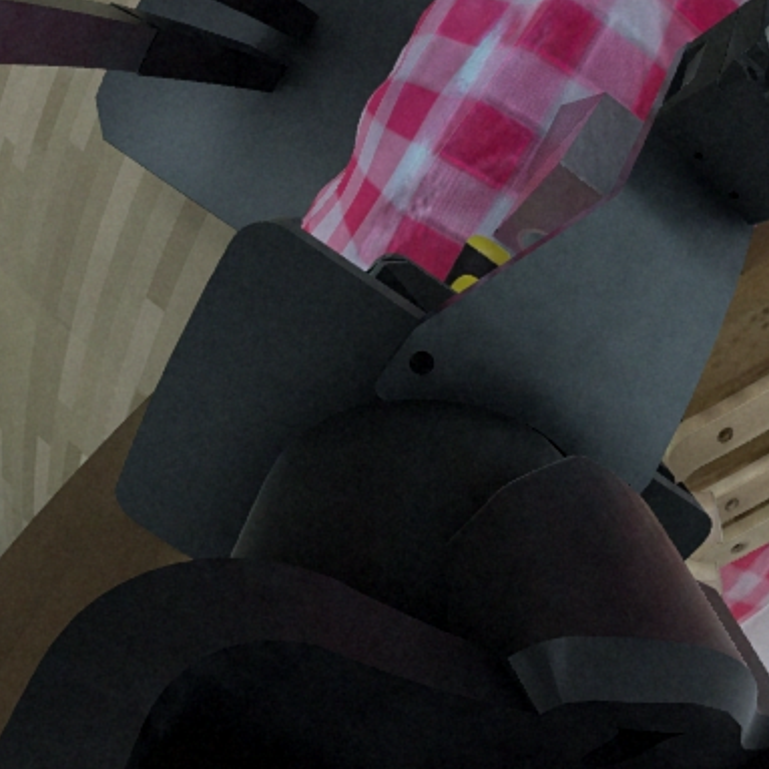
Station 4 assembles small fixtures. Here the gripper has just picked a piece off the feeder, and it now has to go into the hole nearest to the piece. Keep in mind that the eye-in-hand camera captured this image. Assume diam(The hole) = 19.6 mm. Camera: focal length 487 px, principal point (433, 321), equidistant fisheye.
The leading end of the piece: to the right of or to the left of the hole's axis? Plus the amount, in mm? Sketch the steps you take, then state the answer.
Leading end at (496, 244), hole at (547, 252)
Gap along the axis ≈ 8.0 mm
Pushed straight in, it lands at (508, 227)
Its miss has a component of 45.9 px to the left
Scale that way ≈ 2.9 px/mm
Offset = 45.9 / 2.9 = 15.8 mm
So: left, 15.8 mm

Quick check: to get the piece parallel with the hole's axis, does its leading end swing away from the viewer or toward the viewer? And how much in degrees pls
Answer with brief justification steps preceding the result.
If it were straight, the piece would be seen about 65° from end-on
It's seen about 88° from end-on
Its rear end leans 88 - 65 = 23° away from the viewer, so its leading end points toward the viewer
So: away, 23°

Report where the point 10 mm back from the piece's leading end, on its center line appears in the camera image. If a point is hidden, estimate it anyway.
(479, 268)

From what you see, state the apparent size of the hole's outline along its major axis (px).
57 px

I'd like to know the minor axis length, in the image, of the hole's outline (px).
26 px

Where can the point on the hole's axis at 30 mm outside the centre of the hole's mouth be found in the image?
(503, 322)

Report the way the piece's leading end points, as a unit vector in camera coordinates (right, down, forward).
[0.58, -0.80, -0.16]

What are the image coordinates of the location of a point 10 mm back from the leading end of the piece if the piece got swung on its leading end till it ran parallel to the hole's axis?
(481, 267)
